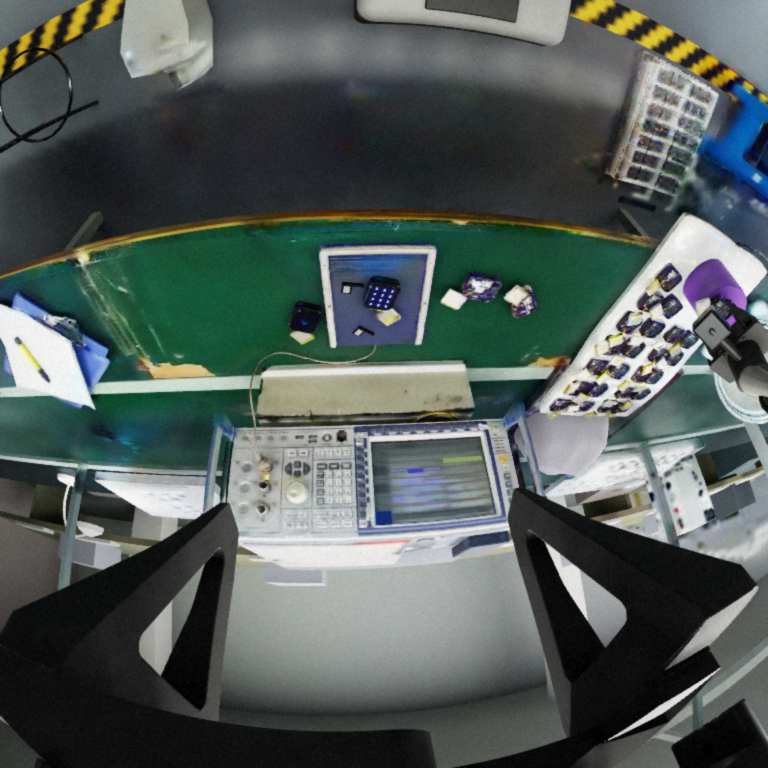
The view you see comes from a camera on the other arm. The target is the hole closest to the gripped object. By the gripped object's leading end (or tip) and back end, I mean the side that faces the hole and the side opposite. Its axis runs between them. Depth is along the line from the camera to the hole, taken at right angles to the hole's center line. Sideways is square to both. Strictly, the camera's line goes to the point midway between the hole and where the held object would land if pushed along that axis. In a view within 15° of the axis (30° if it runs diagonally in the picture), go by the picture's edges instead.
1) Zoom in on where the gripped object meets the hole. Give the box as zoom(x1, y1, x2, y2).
zoom(660, 260, 760, 360)
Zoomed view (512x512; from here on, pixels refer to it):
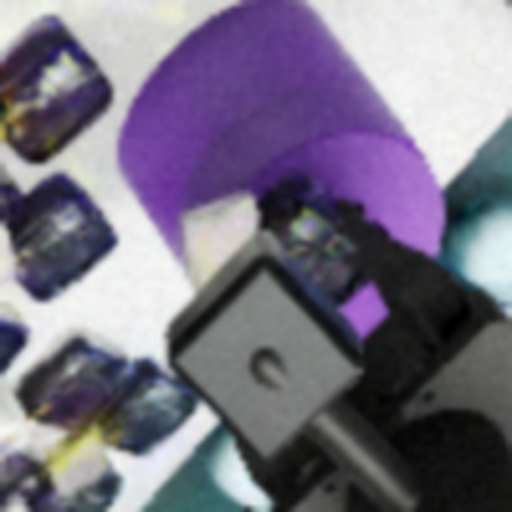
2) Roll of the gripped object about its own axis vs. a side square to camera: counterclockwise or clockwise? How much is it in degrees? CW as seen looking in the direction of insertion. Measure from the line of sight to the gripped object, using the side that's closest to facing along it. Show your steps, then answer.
Across its leading end, its midline runs from (256,281) to (335,195)
Square to the camera, that would run from (248,272) to (342,205)
So it's rolled about 15° counterclockwise
Final answer: counterclockwise, 15 degrees
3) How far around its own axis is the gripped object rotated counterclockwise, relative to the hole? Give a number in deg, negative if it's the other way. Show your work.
Across its leading end, its midline runs from (256,281) to (335,195)
Matched to the hole, that would run from (253,279) to (338,198)
So it's rolled about 4° counterclockwise
Final answer: 4
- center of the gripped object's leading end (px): (295,239)
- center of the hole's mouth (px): (324,253)
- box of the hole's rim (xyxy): [240, 170, 405, 330]
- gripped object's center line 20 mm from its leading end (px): (319,280)
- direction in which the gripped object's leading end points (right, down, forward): [0.24, -0.75, 0.62]
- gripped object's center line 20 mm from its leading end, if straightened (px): (319,282)
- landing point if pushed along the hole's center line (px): (293,234)
